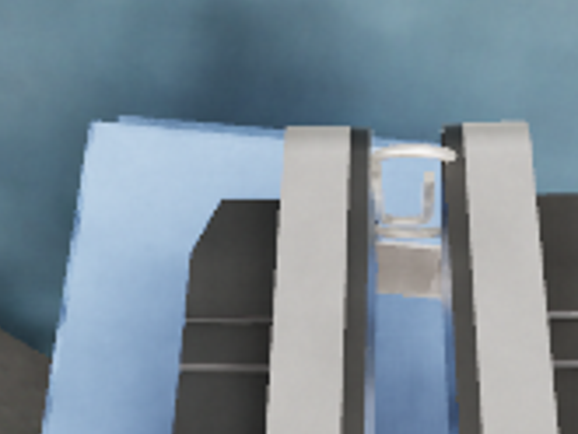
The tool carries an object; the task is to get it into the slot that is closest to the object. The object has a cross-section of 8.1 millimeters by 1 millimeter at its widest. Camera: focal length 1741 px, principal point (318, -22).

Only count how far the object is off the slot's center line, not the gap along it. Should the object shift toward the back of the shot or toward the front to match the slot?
Toward the back

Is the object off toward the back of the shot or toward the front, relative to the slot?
Toward the front

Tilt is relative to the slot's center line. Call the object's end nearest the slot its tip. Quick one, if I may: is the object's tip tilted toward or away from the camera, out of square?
Away

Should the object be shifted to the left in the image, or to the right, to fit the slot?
It should be shifted to the left.

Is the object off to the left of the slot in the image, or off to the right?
It's off to the right.

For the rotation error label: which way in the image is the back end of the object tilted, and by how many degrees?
Left, 3°

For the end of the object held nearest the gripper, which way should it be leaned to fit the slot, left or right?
right
